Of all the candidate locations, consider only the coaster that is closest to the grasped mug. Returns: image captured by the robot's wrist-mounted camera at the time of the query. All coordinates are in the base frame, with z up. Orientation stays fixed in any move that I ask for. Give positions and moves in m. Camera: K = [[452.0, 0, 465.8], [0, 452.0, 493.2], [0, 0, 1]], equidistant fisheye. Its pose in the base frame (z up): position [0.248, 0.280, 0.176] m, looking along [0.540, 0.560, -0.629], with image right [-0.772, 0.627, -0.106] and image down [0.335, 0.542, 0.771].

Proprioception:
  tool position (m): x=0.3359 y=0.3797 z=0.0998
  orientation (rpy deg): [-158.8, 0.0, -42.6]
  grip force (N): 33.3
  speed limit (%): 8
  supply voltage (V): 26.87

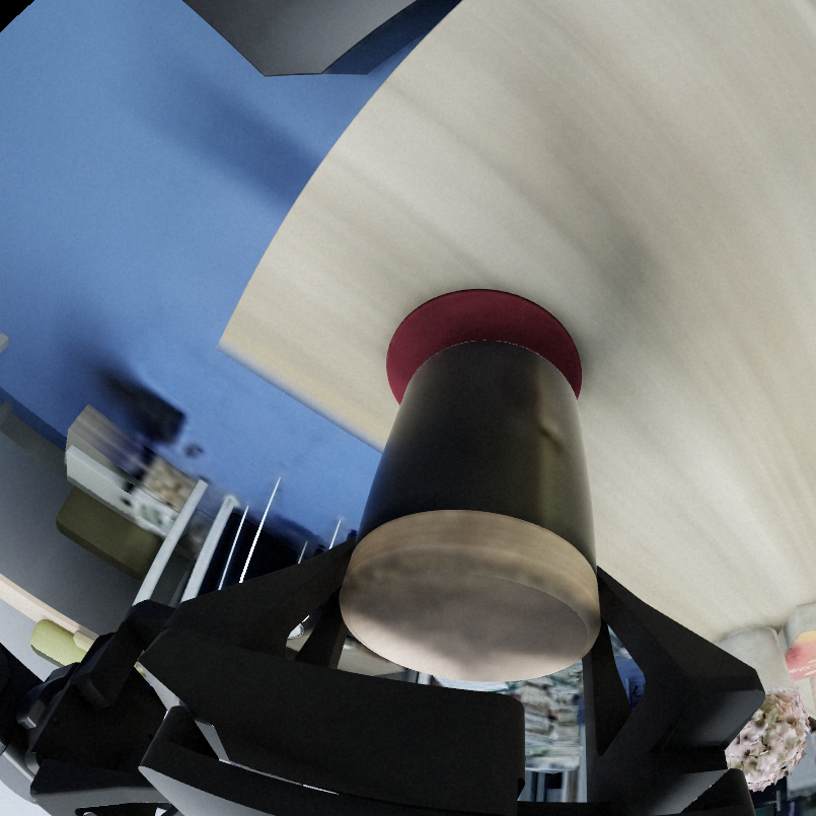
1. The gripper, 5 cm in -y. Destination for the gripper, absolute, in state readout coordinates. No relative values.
x=0.3359 y=0.3297 z=0.0998
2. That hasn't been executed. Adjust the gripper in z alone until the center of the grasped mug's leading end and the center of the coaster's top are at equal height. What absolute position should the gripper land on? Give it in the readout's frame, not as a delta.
x=0.3359 y=0.3797 z=0.0783
